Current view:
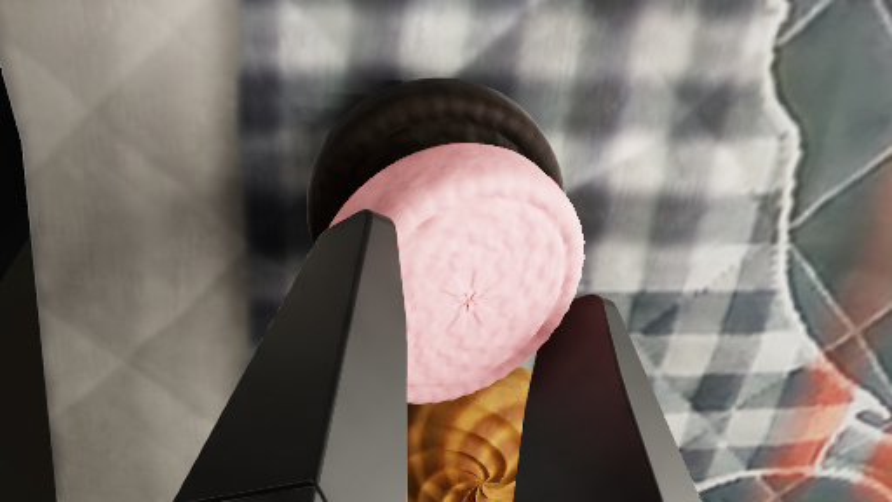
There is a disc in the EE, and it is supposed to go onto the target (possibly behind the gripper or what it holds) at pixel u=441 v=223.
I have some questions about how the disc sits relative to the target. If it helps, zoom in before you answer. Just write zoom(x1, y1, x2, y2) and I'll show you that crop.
zoom(160, 20, 620, 480)
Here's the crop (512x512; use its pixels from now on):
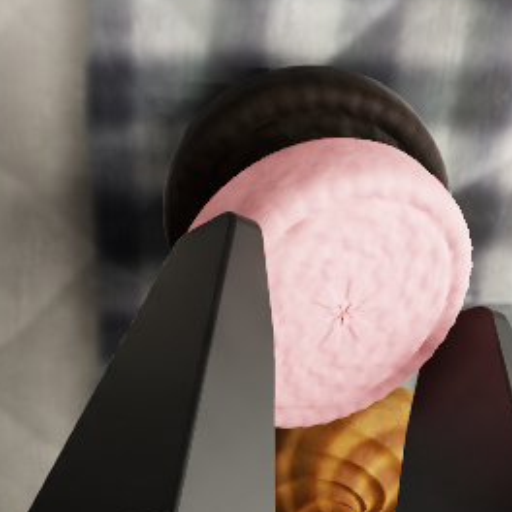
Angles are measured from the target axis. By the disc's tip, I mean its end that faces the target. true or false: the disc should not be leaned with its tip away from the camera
false
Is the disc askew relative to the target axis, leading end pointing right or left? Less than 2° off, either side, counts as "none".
Left
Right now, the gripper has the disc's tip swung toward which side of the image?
Left
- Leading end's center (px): x=309, y=269
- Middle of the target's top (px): x=313, y=226
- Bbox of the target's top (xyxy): [169, 88, 451, 345]
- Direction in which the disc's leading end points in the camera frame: [-0.42, -0.53, 0.73]
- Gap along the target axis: 11.1 mm
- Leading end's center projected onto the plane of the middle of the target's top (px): x=298, y=231
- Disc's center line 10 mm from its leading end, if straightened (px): x=320, y=309
